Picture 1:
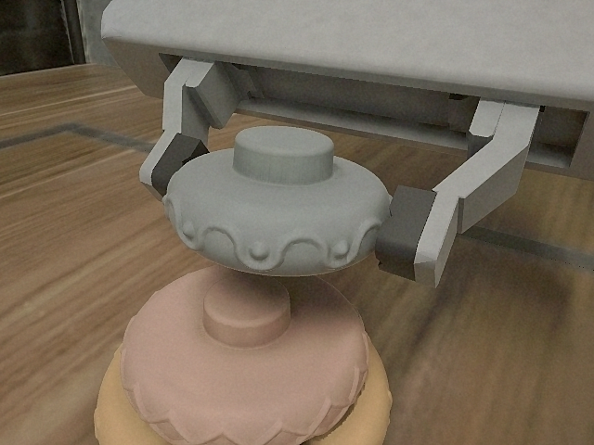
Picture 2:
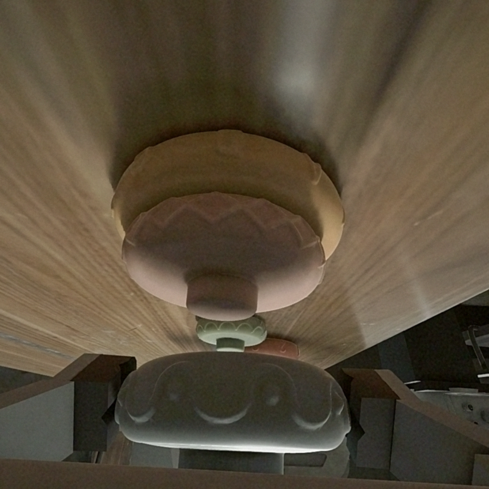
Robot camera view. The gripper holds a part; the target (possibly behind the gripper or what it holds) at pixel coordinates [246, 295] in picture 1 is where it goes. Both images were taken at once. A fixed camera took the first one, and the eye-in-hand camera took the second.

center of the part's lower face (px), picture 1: (278, 229)
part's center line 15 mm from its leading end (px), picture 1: (282, 179)
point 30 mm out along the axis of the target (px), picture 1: (244, 205)
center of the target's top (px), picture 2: (221, 311)
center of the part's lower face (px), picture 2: (235, 374)
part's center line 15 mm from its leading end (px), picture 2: (232, 435)
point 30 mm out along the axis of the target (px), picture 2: (212, 408)
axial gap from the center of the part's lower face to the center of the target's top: 21 mm
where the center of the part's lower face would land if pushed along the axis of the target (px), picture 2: (239, 305)
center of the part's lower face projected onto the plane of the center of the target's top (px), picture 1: (277, 289)

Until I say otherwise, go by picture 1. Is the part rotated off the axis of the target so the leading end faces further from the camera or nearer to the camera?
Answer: nearer

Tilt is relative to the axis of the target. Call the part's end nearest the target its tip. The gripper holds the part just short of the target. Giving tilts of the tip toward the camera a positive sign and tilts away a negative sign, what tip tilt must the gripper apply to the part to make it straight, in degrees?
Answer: -4°

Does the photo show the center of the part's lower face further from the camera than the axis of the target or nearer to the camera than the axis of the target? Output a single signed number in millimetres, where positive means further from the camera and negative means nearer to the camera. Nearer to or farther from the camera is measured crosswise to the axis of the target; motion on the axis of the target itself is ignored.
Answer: 2

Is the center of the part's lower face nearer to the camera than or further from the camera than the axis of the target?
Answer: further

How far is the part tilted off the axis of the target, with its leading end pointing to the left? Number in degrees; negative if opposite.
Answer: 3
